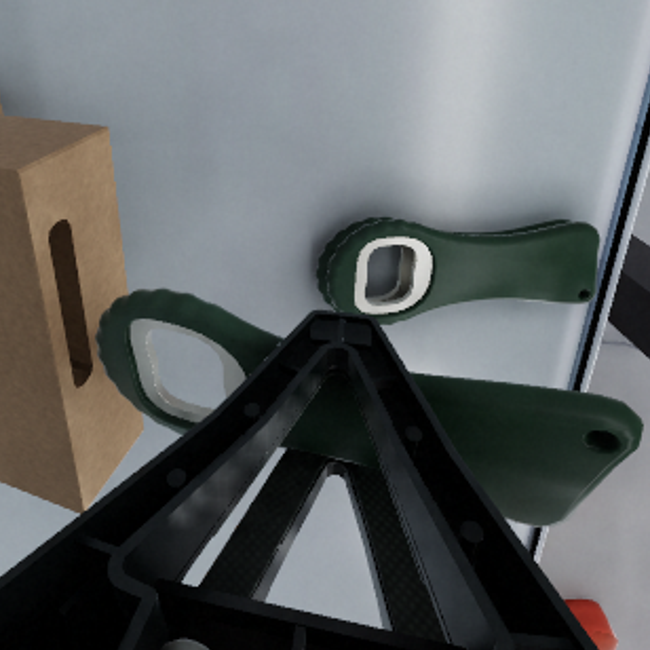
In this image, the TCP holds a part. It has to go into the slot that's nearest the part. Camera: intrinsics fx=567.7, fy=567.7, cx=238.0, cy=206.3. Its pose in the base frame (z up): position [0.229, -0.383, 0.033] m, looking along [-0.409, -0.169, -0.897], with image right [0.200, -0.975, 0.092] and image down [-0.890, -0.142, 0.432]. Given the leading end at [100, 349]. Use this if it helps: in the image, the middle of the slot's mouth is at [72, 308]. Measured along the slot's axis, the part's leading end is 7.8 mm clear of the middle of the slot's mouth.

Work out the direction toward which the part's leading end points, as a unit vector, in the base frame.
[-0.23, 0.86, -0.46]

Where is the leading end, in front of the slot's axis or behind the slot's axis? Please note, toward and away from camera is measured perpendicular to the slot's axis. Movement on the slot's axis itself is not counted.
behind

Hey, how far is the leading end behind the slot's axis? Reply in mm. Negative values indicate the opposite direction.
5.4

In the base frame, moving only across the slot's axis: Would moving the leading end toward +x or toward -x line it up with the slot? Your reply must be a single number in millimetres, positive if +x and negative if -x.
9.2

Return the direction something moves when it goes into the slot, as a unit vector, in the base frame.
[-0.20, 0.86, -0.46]

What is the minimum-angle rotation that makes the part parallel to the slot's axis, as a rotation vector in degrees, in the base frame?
[0, -1, -2]

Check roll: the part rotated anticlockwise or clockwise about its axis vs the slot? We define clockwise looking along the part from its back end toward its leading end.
anticlockwise

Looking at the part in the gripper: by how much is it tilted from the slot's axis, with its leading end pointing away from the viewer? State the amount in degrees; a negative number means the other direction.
1
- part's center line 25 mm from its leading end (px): [191, 371]
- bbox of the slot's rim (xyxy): [49, 220, 91, 385]
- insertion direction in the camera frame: [-0.93, -0.14, 0.35]
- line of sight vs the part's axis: 58°
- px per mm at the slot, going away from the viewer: 2.4
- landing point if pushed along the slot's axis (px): [74, 341]
